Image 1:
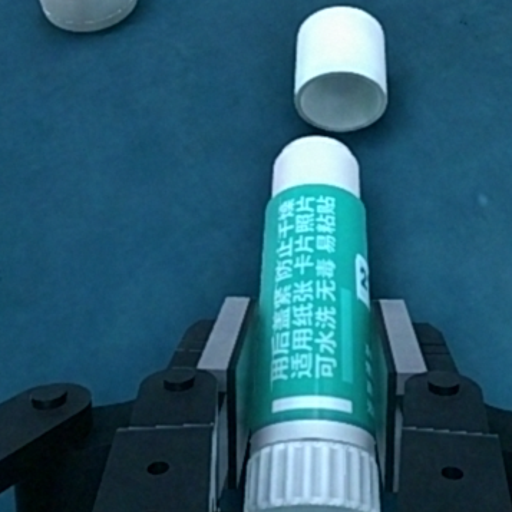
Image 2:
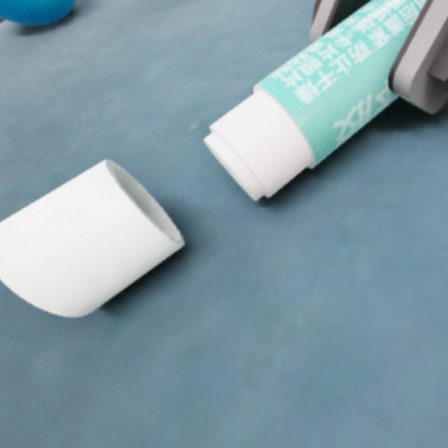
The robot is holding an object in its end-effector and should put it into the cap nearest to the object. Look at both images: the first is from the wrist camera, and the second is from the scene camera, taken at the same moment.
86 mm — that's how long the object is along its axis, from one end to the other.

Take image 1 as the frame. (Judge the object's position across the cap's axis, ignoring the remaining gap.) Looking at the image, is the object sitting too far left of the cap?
Yes
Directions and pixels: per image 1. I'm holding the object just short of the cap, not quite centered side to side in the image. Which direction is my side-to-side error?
Leftward.
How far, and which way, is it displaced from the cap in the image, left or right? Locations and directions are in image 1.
6 mm left
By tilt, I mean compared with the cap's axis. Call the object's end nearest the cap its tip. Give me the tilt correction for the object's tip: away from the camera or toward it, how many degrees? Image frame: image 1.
Toward the camera, 4.2°
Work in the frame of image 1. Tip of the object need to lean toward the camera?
Yes
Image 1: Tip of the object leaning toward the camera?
No
